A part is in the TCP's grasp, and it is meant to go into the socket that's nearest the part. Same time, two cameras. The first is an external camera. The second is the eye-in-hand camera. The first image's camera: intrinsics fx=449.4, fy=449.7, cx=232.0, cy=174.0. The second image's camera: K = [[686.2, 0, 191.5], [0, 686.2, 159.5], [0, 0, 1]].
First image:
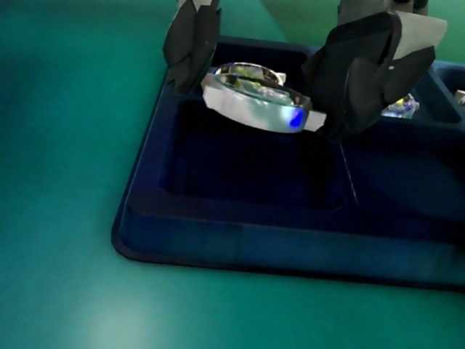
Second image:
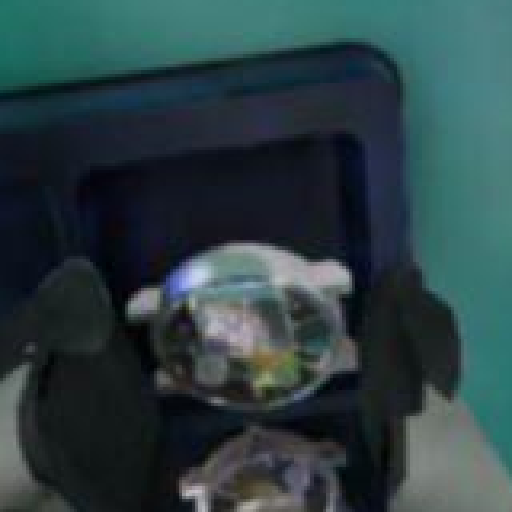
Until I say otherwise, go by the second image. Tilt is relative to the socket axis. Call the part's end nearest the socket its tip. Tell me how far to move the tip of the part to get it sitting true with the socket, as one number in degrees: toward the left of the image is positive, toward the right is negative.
10°

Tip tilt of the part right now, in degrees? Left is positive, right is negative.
-10°

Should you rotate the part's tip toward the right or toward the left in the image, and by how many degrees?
Toward the left, 10°

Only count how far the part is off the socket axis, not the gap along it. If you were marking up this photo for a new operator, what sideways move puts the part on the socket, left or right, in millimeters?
Left, 1 mm

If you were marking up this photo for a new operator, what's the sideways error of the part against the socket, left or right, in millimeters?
Right, 1 mm

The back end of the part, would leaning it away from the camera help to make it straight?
No

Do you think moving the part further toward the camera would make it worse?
Yes

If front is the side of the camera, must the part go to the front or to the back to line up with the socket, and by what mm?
To the back, 1 mm.

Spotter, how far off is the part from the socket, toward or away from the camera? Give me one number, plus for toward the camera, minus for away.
+1 mm
